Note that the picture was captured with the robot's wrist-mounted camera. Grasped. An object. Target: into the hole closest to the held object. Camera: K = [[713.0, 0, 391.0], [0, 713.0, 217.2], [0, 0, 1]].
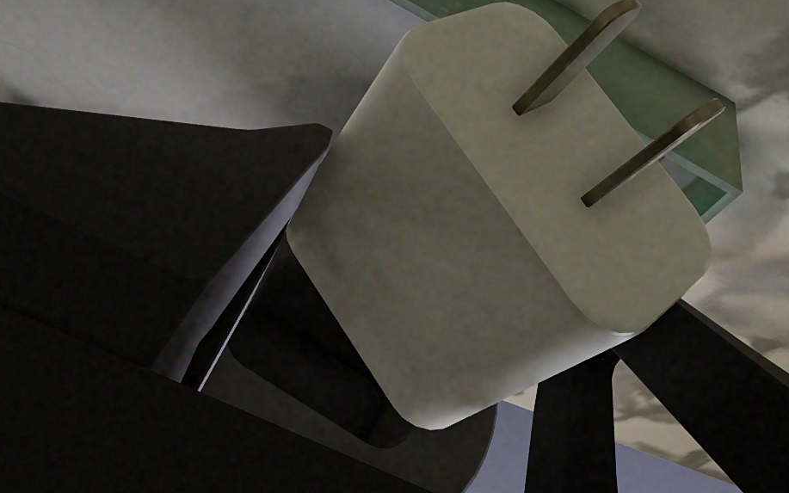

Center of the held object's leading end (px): (403, 291)
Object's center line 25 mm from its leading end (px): (484, 219)
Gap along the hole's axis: 3.67 cm
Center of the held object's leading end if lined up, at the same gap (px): (414, 267)

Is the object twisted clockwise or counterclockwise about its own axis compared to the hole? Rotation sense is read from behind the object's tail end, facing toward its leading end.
Clockwise

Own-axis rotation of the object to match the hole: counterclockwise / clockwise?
Counterclockwise

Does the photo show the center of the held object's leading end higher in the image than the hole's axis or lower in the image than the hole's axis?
Lower

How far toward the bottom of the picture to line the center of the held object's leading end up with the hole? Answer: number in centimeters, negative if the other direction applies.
-0.49

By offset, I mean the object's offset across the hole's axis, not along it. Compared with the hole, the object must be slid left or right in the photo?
Right

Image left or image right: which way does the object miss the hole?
Image left

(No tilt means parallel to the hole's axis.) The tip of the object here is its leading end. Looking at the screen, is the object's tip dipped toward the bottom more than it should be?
No

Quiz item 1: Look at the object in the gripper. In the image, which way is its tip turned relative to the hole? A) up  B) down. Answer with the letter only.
A

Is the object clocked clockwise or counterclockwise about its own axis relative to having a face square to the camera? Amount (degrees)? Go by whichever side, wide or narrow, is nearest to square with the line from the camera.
Clockwise, 9 degrees

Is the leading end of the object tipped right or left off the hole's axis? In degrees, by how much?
Left, 1 degree

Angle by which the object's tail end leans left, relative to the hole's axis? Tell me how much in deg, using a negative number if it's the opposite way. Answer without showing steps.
-1

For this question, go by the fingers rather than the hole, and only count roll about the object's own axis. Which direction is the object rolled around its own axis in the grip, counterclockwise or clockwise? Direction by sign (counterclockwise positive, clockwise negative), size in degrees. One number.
-35
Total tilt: 3 degrees
